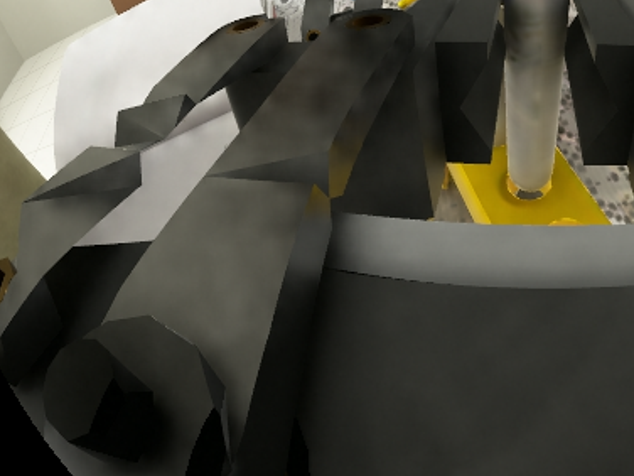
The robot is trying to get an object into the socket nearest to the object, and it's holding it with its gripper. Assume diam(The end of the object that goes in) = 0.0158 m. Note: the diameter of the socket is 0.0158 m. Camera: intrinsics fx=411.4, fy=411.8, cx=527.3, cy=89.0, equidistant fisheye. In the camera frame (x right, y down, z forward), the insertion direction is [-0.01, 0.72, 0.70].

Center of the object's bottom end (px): (530, 179)
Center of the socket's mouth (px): (529, 180)
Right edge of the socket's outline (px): (551, 181)
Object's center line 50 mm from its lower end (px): (534, 65)
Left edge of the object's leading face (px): (511, 178)
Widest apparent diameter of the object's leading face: 37 px
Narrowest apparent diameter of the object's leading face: 28 px
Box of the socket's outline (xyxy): [507, 163, 551, 199]
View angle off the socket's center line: 33°
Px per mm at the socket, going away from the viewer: 2.3
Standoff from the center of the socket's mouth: 1.4 mm
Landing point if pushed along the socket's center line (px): (530, 181)
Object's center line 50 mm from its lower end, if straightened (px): (533, 76)
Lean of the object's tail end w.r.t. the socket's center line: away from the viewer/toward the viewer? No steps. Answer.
Away
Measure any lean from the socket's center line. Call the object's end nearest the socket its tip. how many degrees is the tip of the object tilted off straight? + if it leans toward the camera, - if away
+6°
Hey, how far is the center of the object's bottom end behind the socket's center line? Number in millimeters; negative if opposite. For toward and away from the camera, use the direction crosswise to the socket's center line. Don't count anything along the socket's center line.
-0.5
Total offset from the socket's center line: 0.6 mm
